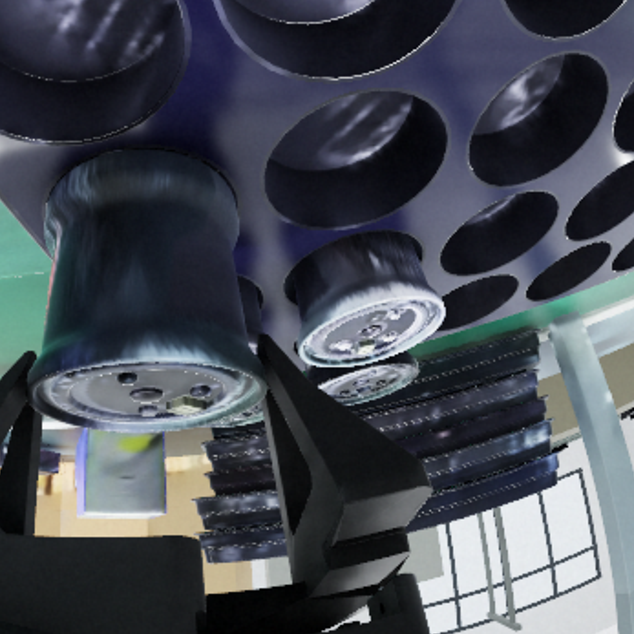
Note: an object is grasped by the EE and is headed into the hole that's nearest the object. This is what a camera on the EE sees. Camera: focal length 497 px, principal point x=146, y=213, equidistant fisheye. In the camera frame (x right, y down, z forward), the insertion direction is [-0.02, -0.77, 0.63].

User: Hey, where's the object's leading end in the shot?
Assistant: x=141, y=216
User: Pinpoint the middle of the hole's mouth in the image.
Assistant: x=142, y=216
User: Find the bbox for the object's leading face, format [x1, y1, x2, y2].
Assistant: [47, 147, 234, 267]
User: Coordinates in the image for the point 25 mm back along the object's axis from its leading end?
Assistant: x=142, y=272
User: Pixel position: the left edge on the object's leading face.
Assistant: x=48, y=218
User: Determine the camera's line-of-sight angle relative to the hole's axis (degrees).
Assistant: 51
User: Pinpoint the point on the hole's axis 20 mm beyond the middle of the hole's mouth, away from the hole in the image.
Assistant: x=142, y=259
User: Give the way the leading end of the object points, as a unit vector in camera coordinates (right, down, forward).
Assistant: [-0.03, -0.77, 0.63]
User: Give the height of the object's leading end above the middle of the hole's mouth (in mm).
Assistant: 2.4
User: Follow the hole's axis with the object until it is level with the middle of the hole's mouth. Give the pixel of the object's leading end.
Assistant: x=141, y=211
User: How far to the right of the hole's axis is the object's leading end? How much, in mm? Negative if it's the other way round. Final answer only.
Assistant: -0.3
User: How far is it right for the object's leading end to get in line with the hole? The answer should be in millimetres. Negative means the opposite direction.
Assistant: 0.3
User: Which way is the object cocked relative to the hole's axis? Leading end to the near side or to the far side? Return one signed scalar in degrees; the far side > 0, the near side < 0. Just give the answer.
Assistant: 0
